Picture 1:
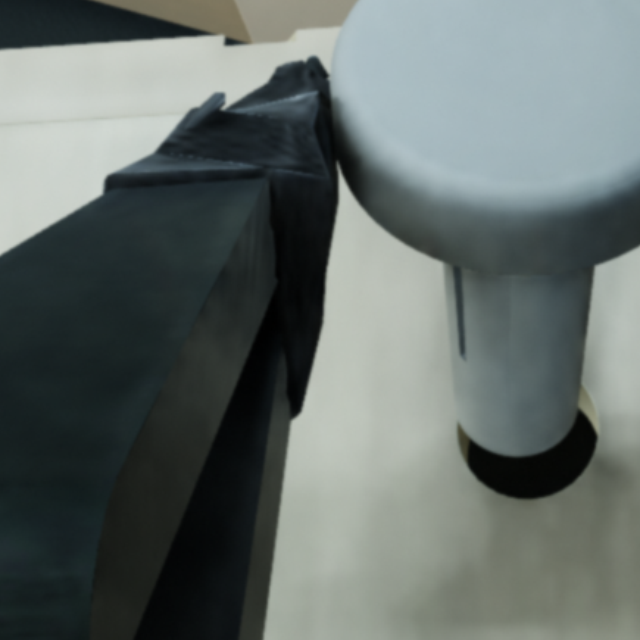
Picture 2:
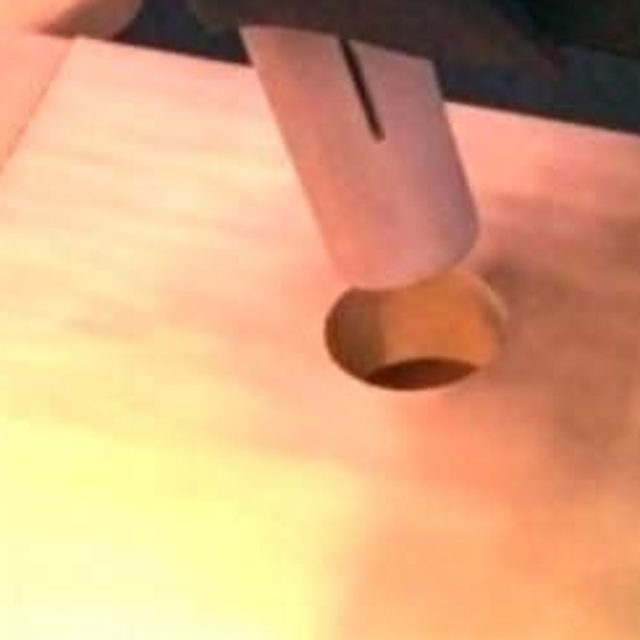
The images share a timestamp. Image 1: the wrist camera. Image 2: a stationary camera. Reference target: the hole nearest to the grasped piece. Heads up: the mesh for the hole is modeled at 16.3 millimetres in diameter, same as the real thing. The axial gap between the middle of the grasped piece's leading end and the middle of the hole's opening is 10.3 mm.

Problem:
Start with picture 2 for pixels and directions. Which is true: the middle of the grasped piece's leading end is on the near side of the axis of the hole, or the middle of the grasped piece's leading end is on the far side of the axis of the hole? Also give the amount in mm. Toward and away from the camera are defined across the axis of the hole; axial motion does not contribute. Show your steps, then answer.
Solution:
Picture 2: leading end at (407, 247), hole at (415, 327)
Picture 1: leading end at (516, 403), hole at (527, 427)
Let g be the gap along the axis, d the offset away from picture 2's camera, and s the offset to the right in picture 2
s ≈ 0.1 mm
In picture 2 it looks 7.1 mm out along the axis: 0.73 g + 0.68 d = 7.1
In picture 1 it looks -0.6 mm across the axis (right is positive): 0.97 d + 0.22 s = -0.6
Solving: g = 10.3 mm, d = -0.6 mm
Answer: 0.6 mm to the near side

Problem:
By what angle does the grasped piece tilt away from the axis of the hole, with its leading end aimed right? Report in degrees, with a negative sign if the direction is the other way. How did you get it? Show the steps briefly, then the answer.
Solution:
Leading end at (407, 247)
20 mm back along its center line: (342, 62)
If it were straight, that would be at (389, 78)
The difference has a component of 44.9 px left
At about 11.48 px/mm, that's 44.9 / 11.48 = 3.9 mm
Its top leans asin(3.9 / 20) = 11° that way, so its leading end points right
Answer: +11

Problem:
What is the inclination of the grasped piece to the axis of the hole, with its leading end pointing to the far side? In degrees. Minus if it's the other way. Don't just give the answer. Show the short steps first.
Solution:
If it were straight, the grasped piece would be seen about 48° from end-on
It's seen about 59° from end-on
Its top leans 59 - 48 = 11° to the far side, so its leading end points to the near side
Answer: -11
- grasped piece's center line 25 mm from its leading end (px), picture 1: (518, 266)
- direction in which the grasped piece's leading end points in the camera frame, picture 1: [0.02, 0.71, 0.71]
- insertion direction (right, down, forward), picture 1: [0.11, 0.50, 0.86]
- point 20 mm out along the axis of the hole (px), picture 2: (397, 161)
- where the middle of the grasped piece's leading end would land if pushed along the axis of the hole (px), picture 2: (416, 331)
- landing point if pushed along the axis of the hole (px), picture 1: (522, 430)
